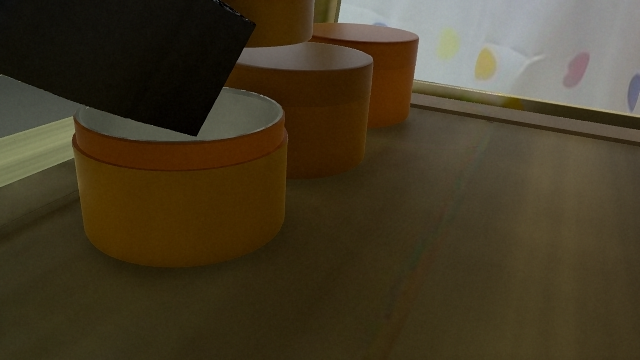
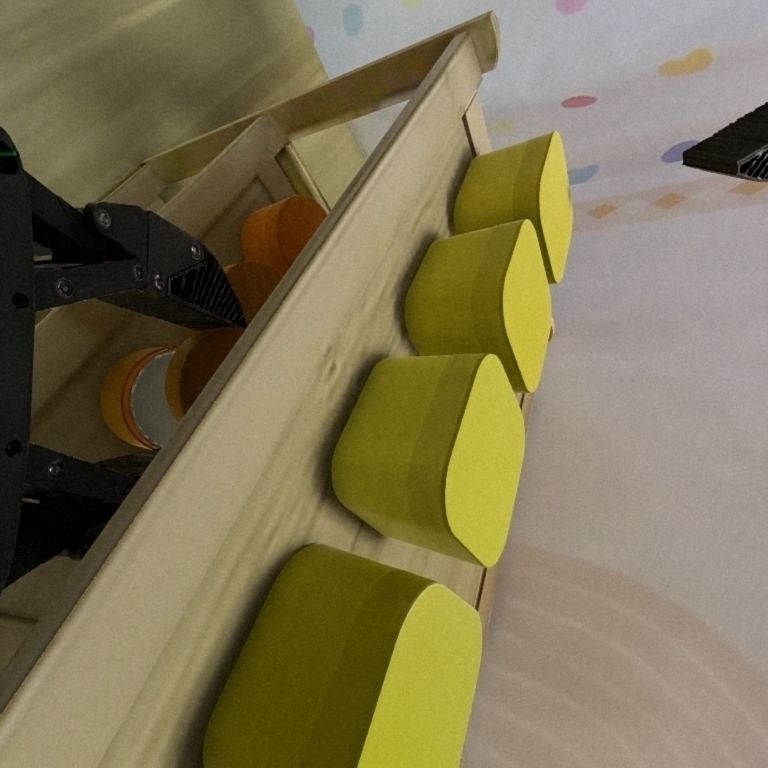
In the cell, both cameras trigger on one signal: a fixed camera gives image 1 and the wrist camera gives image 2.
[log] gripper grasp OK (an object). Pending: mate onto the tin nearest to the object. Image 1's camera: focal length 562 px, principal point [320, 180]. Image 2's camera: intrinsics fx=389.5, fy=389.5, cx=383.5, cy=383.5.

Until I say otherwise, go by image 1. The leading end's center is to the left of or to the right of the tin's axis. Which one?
Right
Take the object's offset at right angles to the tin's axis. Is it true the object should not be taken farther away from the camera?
Yes
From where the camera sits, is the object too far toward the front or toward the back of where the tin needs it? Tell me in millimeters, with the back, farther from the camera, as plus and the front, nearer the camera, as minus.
+7.5 mm
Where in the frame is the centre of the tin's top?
[183, 107]
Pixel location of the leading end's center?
[207, 29]
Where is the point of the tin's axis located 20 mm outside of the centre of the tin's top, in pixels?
[180, 24]
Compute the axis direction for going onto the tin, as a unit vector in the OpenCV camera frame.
[-0.06, 0.92, 0.39]
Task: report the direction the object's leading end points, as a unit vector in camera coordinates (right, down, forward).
[-0.07, 0.92, 0.38]
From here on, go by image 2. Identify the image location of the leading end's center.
[222, 385]
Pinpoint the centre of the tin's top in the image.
[187, 400]
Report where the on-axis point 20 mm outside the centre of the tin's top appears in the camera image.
[212, 401]
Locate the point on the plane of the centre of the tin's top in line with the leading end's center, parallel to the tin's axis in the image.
[200, 384]
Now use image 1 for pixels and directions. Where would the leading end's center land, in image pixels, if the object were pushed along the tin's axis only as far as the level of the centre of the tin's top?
[208, 99]
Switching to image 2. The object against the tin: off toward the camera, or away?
away
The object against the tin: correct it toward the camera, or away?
toward the camera
